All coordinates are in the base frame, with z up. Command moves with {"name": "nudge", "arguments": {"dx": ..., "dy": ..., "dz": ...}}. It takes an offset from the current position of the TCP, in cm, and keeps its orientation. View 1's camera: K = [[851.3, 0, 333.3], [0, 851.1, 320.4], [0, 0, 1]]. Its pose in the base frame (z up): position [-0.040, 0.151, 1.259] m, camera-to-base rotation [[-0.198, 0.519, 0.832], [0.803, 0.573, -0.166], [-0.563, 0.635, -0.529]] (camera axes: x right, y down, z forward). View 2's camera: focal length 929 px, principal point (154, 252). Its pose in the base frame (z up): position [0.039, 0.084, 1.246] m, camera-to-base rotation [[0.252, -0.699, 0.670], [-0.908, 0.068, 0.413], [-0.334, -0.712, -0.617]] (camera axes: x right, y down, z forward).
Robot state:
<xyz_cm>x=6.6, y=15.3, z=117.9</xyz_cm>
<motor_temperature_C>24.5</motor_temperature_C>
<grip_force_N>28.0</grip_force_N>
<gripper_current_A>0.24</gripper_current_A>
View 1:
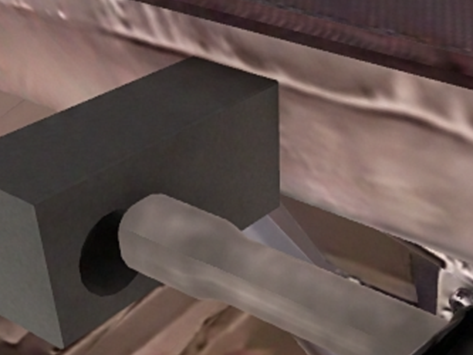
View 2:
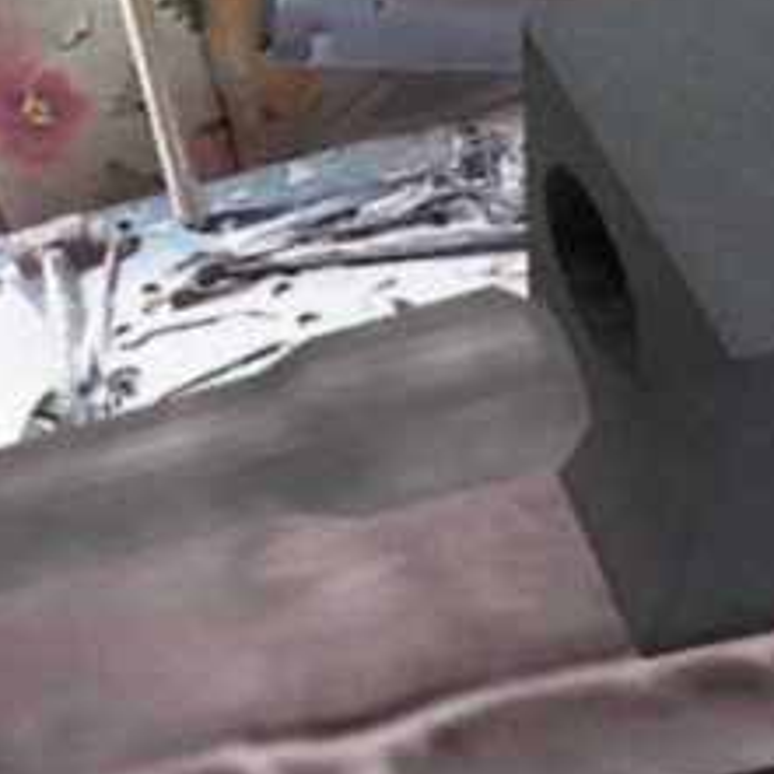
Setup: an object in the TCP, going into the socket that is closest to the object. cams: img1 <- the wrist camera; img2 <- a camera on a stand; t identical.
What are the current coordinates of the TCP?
x=6.6, y=15.3, z=117.9
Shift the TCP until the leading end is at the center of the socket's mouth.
{"name": "nudge", "arguments": {"dx": 0.7, "dy": -0.2, "dz": 0.4}}
